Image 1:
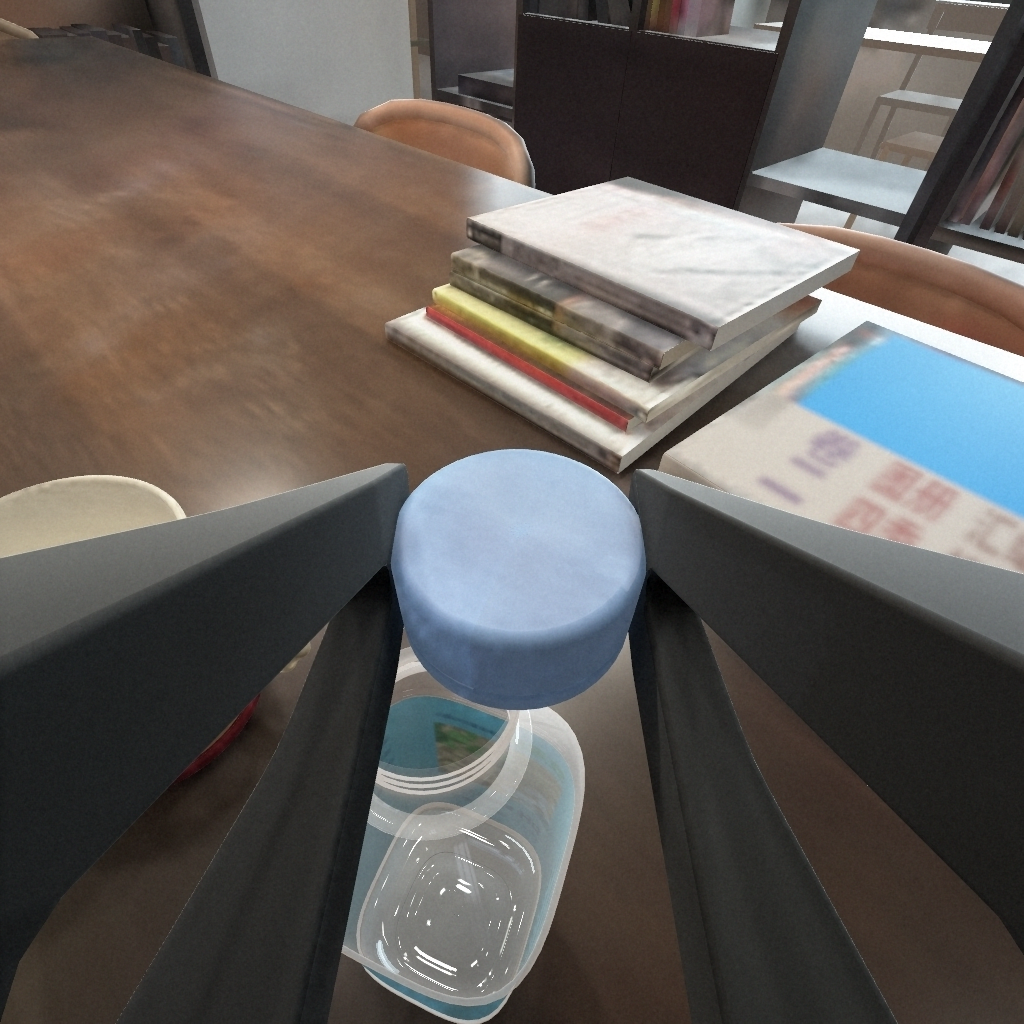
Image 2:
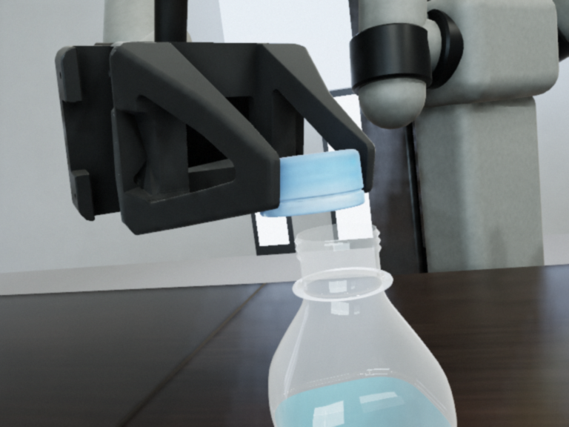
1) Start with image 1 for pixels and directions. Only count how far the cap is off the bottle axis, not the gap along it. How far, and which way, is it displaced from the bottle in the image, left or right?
12 mm right
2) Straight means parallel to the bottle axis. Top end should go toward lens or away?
away
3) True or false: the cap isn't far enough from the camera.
False
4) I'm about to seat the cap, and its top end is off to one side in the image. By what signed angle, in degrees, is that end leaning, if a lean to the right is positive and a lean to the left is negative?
-2°
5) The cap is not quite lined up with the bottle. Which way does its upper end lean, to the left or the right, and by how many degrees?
To the left, 2°
